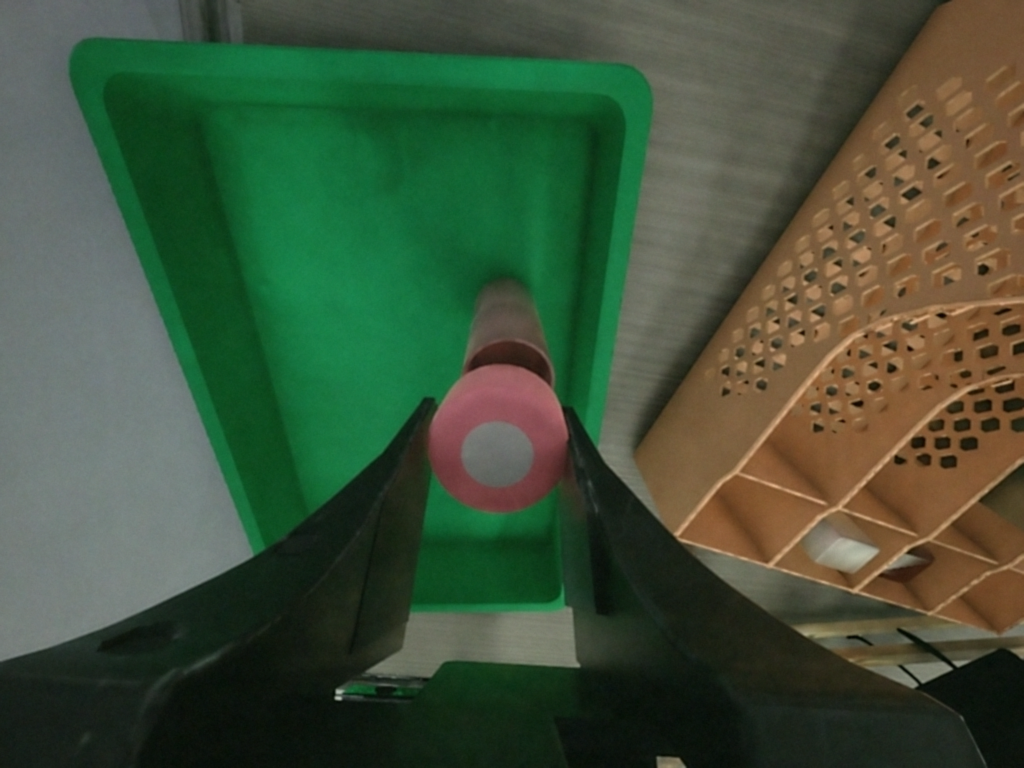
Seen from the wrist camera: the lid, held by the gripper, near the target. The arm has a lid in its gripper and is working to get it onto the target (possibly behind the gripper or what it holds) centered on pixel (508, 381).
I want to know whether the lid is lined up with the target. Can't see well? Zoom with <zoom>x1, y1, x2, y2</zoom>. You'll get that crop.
<zoom>350, 250, 610, 510</zoom>
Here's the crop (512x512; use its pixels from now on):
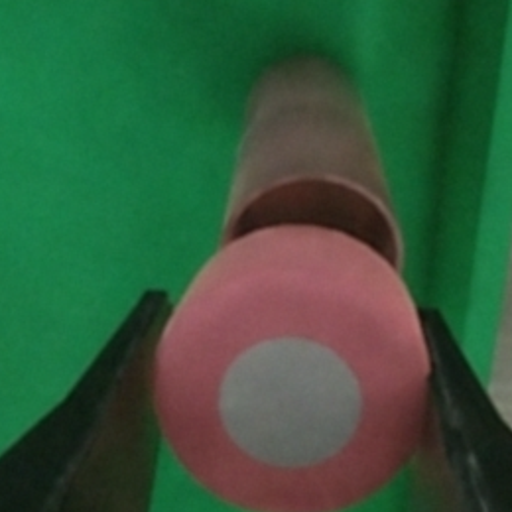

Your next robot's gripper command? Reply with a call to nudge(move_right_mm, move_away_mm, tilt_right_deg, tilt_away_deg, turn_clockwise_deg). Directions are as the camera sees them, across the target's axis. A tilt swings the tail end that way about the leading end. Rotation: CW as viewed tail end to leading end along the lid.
nudge(3.1, 0.8, 3, 11, 0)

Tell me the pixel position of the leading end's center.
(298, 342)

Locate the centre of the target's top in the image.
(311, 259)

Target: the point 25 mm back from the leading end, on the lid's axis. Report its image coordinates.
(290, 404)

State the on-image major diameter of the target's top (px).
186 px

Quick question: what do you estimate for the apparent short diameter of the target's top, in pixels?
165 px

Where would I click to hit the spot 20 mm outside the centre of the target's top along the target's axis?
(313, 305)

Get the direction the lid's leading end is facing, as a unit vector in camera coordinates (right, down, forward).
[0.02, -0.28, 0.96]

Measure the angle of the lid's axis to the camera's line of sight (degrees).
22°

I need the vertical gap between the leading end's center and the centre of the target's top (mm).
35 mm

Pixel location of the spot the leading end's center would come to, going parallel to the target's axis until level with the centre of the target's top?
(297, 256)

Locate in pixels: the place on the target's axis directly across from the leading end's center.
(315, 345)

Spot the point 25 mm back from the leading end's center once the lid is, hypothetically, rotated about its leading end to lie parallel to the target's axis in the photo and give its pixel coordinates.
(299, 431)
